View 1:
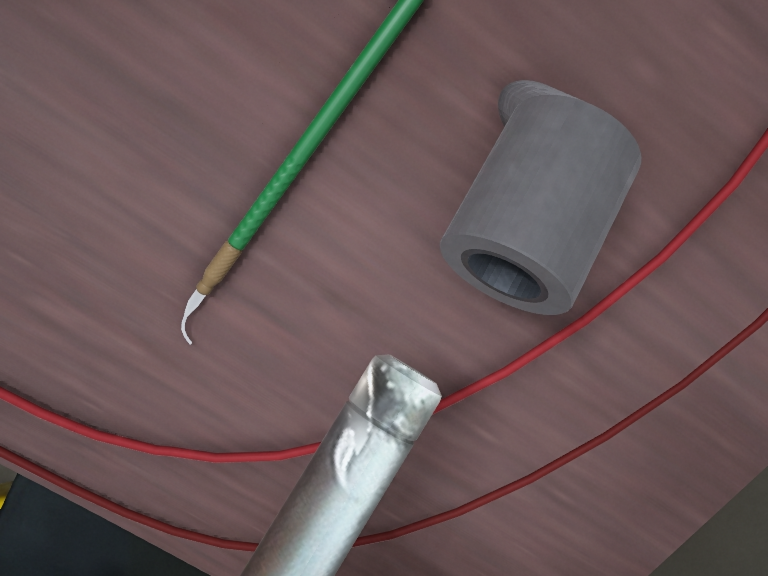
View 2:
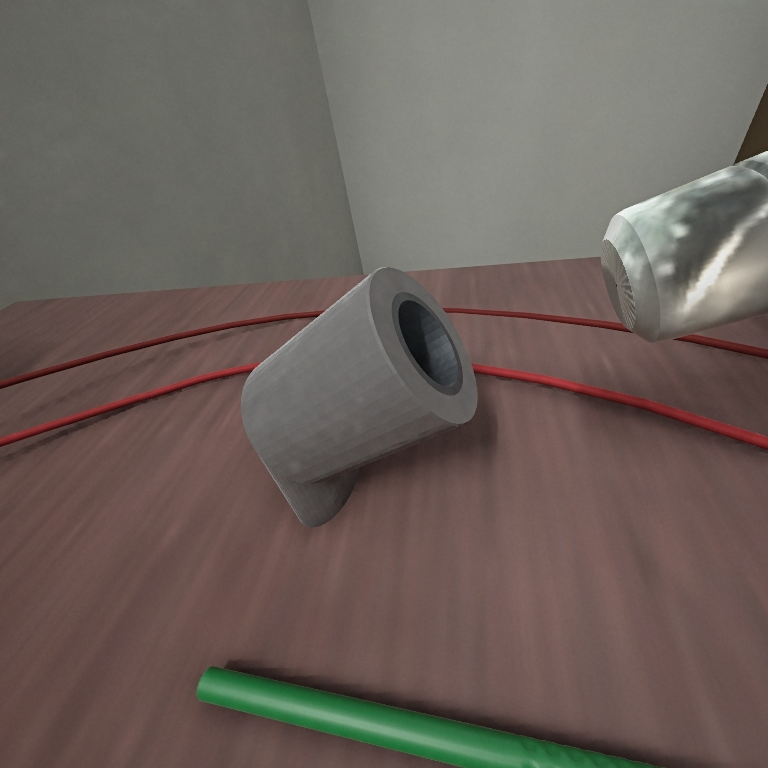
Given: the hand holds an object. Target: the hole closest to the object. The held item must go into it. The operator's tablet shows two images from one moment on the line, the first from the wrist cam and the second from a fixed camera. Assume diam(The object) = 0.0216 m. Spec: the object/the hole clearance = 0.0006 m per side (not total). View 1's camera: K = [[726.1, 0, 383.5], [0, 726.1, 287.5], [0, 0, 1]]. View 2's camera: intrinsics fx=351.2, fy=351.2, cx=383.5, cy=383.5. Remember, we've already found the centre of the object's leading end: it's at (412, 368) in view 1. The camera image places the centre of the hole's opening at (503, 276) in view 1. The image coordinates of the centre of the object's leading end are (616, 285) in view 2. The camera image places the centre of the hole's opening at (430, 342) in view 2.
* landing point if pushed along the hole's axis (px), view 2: (435, 378)
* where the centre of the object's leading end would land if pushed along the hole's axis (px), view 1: (472, 259)
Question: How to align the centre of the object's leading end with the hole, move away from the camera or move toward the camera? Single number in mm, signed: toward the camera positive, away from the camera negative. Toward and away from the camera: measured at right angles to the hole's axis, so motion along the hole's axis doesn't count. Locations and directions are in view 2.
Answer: -7
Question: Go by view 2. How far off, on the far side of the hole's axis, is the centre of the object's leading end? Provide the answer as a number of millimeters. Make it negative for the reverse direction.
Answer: -7
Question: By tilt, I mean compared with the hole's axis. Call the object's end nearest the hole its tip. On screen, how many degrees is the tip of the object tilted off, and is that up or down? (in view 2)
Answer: 11°, up
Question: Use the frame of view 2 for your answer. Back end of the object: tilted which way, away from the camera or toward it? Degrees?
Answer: Away from the camera, 9°
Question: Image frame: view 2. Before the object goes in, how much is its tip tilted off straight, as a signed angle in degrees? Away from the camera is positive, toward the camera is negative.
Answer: -9°
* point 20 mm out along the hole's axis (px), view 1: (472, 336)
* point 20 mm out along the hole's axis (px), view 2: (508, 296)
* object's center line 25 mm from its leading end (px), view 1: (364, 447)
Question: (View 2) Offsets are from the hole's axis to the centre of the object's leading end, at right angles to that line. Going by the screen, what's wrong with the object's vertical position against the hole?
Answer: It's low
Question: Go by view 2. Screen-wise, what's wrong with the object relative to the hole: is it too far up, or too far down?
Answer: It's too far down on the screen.
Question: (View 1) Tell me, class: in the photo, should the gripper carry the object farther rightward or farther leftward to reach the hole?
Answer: It should carry it farther rightward.
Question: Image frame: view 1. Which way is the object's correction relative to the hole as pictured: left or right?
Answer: Right
